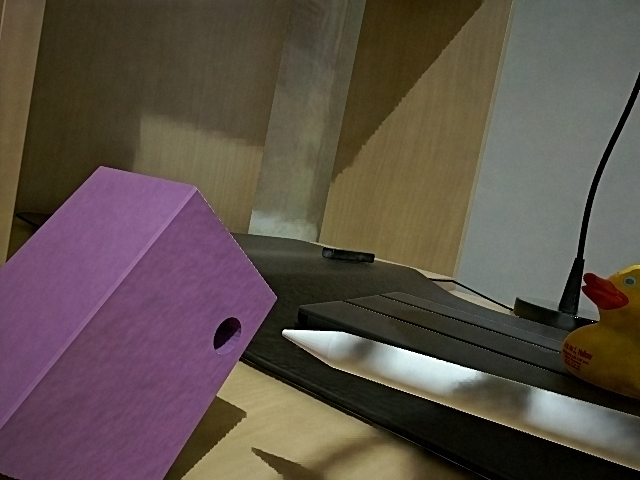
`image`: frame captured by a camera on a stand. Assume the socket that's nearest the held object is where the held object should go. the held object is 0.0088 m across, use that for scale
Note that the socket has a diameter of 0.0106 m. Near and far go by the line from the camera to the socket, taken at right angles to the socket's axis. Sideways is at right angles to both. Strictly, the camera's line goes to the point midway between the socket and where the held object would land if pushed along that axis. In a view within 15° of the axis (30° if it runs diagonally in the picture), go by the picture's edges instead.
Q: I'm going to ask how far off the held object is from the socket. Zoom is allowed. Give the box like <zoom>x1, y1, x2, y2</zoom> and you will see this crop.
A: <zoom>180, 210, 390, 420</zoom>
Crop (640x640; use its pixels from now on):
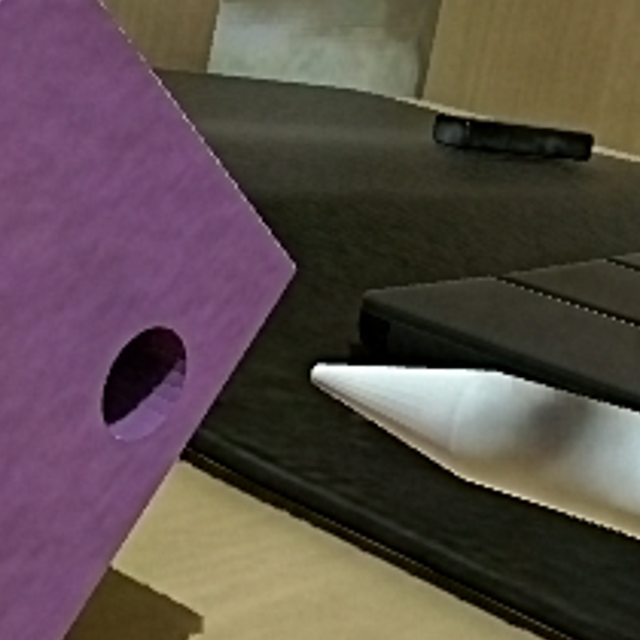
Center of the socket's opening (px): (145, 383)
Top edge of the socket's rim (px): (169, 328)
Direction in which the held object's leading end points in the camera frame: [-0.83, -0.14, 0.54]
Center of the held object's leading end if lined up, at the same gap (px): (276, 440)
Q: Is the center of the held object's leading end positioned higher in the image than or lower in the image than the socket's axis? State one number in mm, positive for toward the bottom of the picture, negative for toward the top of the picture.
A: -6
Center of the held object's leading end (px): (314, 373)
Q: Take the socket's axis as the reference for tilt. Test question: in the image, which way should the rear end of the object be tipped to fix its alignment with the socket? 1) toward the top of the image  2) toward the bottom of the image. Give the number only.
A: 2
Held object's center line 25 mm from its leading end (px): (567, 452)
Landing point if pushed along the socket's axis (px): (184, 321)
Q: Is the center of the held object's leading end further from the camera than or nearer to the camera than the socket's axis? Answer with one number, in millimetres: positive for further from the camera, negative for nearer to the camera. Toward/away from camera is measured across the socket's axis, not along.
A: 1
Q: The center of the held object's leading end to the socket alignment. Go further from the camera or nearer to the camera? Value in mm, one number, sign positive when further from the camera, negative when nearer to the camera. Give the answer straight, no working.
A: -1
